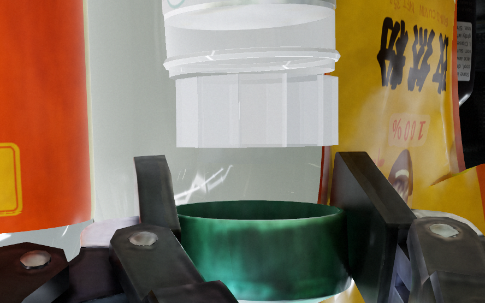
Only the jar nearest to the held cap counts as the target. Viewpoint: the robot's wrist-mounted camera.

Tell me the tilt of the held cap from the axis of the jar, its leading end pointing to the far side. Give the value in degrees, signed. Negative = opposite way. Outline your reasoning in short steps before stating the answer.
Leading end at [253, 209]
10 mm back along its center line: [253, 253]
If it were straight, that would be at [254, 253]
The difference has a component of 0.0 px to the far side
At about 0.75 px/mm, that's 0.0 / 0.75 = 0.0 mm
Its back end leans asin(0.0 / 10) = 0° that way
Final answer: 0
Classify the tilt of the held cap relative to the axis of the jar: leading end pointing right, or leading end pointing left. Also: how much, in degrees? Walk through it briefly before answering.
Leading end at [253, 209]
10 mm back along its center line: [253, 253]
If it were straight, that would be at [254, 253]
The difference has a component of 0.6 px left
At about 4.5 px/mm, that's 0.6 / 4.5 = 0.1 mm
Its back end leans asin(0.1 / 10) = 1° that way, so its leading end points right
Final answer: 1° right
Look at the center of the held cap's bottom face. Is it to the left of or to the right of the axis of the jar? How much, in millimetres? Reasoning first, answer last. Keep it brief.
Leading end at [253, 209], jar at [254, 146]
Gap along the axis ≈ 13.9 mm
Pushed straight on, it lands at [252, 146]
Its miss has a component of 2.3 px left
Scale that way ≈ 4.53 px/mm
Offset = 2.3 / 4.53 = 0.5 mm
Final answer: 0.5 mm left
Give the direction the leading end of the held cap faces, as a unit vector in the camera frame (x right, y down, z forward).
[-0.01, -1.00, -0.07]
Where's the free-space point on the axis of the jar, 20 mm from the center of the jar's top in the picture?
[256, 235]
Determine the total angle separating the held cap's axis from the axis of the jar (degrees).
1
